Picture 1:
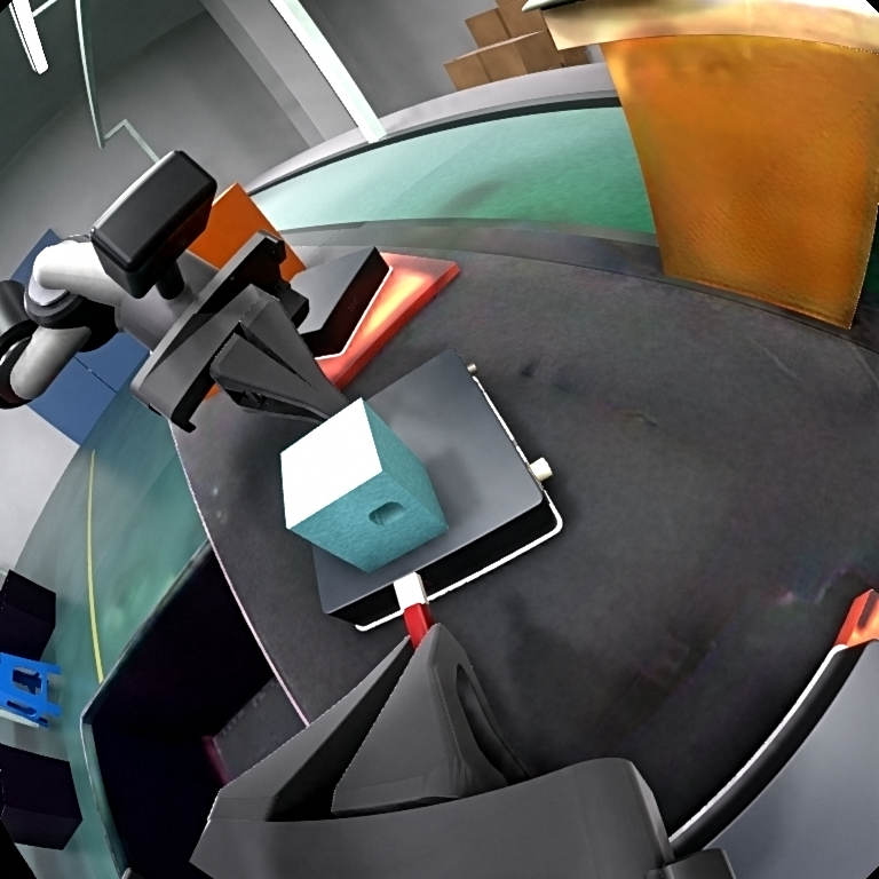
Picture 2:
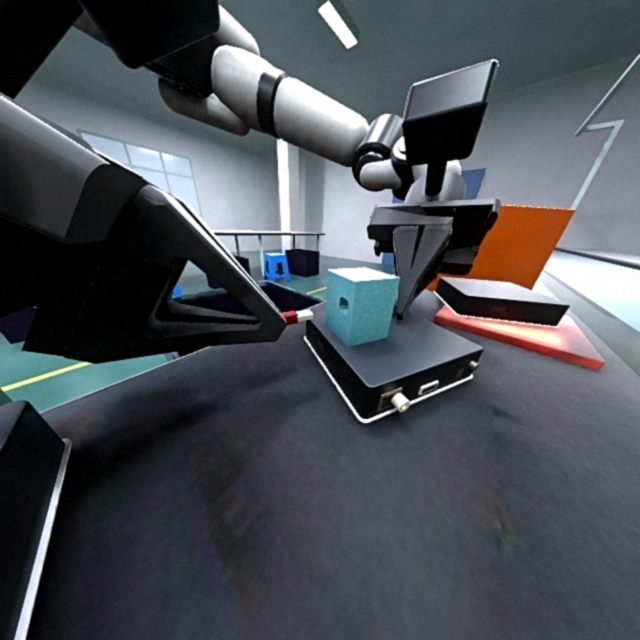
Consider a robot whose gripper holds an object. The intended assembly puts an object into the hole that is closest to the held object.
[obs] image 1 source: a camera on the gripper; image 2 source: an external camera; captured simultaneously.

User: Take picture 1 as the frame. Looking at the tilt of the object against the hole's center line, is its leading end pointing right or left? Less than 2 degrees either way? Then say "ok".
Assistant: ok

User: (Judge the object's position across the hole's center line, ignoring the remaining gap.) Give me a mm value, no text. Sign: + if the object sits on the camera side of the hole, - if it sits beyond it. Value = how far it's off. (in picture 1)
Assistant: -3.9

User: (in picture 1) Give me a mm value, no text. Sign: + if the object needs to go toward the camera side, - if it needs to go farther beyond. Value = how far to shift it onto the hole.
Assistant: 3.9
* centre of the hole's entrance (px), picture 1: (387, 514)
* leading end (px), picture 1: (406, 578)
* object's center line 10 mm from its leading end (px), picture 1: (415, 607)
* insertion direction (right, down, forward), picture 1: [-0.30, -0.67, 0.68]
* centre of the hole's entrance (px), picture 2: (343, 305)
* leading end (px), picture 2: (311, 314)
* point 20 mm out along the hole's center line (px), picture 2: (317, 309)
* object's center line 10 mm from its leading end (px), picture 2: (296, 316)
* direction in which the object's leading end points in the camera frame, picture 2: [0.93, -0.18, 0.33]
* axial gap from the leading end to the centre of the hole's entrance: 23.5 mm
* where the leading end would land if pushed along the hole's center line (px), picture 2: (342, 309)
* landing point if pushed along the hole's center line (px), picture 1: (389, 520)
